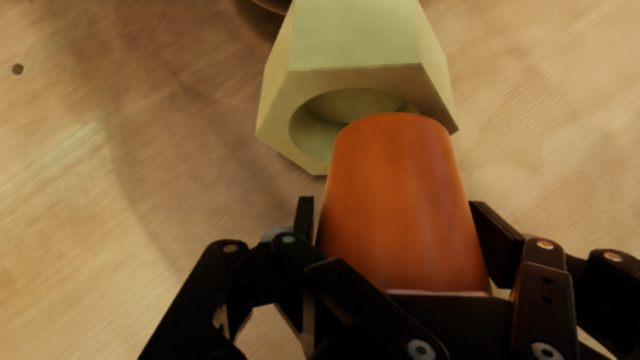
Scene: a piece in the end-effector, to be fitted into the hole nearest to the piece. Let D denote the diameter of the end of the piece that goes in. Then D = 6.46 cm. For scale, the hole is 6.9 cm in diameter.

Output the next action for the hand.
Tilt the piece's tail end 5° to the near side, pivoting on its leading end. Move the piece 18 mm left. Then push it straight in.
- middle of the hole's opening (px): [353, 133]
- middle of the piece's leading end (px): [389, 139]
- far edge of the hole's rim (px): [357, 166]
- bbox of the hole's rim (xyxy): [288, 87, 422, 166]
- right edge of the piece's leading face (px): [445, 137]
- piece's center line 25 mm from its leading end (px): [391, 185]
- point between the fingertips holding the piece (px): [385, 209]
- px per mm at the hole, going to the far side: 1.1
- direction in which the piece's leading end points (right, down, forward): [0.05, -0.93, 0.37]
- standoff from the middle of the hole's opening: 6 mm
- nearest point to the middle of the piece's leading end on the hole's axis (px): [354, 142]
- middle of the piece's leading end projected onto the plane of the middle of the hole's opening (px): [389, 130]
